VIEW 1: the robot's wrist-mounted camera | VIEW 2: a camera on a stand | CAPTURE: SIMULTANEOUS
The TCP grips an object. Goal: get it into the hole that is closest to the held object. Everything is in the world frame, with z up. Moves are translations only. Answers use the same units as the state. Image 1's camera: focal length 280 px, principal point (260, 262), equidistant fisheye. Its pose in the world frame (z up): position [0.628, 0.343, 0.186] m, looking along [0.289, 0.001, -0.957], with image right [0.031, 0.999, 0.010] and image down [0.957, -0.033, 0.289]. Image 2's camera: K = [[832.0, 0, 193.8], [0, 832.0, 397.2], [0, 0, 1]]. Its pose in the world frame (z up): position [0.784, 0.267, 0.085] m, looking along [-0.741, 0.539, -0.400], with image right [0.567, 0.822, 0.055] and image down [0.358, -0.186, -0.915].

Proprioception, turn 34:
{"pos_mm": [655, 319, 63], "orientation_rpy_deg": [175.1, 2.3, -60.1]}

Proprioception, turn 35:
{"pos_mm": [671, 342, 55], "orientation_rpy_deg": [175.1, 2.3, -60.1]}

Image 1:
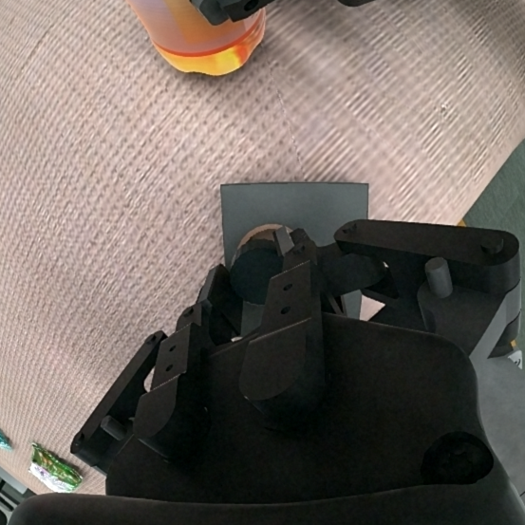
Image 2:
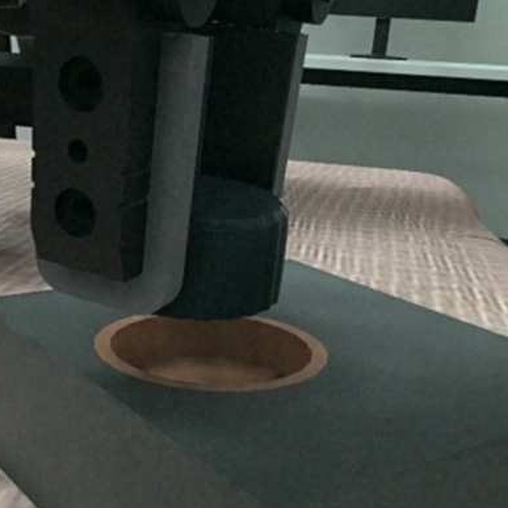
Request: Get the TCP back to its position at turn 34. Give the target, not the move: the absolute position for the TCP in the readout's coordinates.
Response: [655, 319, 63]

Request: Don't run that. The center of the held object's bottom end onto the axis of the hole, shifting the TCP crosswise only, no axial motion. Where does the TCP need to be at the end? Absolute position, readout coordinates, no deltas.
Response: [671, 348, 55]

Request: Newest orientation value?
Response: [175.1, 2.3, -60.1]

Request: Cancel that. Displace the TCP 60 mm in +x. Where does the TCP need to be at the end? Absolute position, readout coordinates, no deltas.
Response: [731, 342, 55]
